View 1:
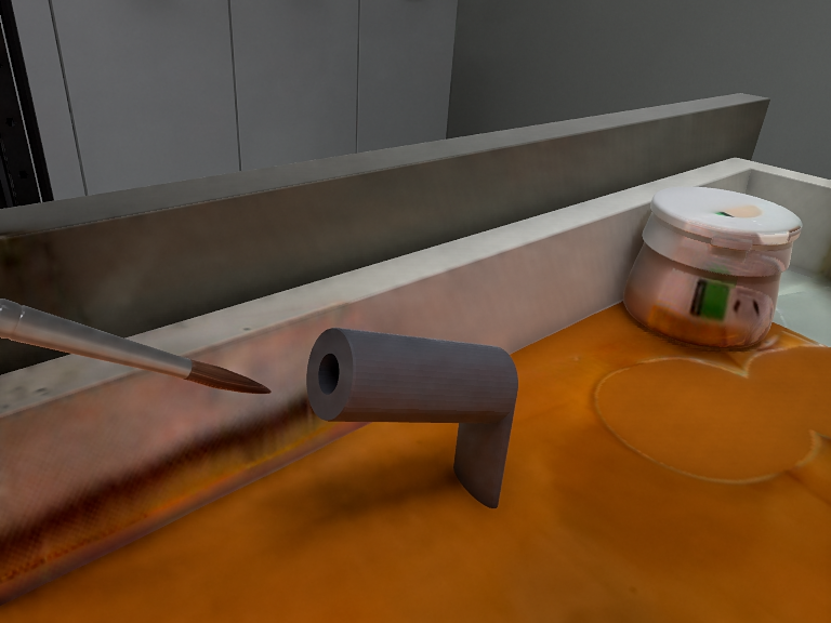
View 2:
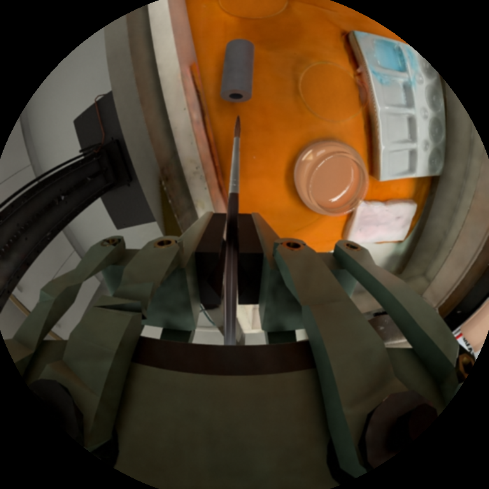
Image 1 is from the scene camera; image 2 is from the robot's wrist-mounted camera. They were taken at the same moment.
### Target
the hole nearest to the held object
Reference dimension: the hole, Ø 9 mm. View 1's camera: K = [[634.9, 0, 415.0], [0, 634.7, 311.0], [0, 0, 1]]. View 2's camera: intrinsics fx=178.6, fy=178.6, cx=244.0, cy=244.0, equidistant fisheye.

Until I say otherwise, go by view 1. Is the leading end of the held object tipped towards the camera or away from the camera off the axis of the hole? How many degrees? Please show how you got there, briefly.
If it were straight, the held object would be seen about 65° from end-on
It's seen about 58° from end-on
Its tail end leans 65 - 58 = 7° towards the camera, so its leading end points away from the camera
Answer: 7° away
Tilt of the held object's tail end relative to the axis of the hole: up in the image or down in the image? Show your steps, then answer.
Leading end at (270, 391)
30 mm back along its center line: (125, 352)
If it were straight, that would be at (111, 385)
The difference has a component of 33.3 px up in the image
At about 5.79 px/mm, that's 33.3 / 5.79 = 5.8 mm
Its tail end leans asin(5.8 / 30) = 11° that way, so its leading end points down in the image
Answer: Up
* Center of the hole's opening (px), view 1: (328, 373)
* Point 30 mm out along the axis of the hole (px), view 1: (190, 364)
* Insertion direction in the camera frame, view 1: [0.79, 0.12, 0.60]
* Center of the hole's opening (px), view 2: (235, 96)
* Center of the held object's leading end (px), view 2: (238, 115)
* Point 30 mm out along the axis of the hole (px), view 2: (233, 136)
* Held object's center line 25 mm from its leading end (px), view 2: (236, 147)
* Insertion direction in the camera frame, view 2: [0.05, -0.94, -0.33]
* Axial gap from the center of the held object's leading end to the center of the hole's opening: 13.2 mm
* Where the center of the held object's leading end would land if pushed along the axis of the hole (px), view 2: (239, 98)
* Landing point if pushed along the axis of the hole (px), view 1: (327, 394)
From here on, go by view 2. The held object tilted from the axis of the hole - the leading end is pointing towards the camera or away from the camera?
Away
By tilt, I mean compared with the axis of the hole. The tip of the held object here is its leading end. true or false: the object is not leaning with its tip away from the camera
false
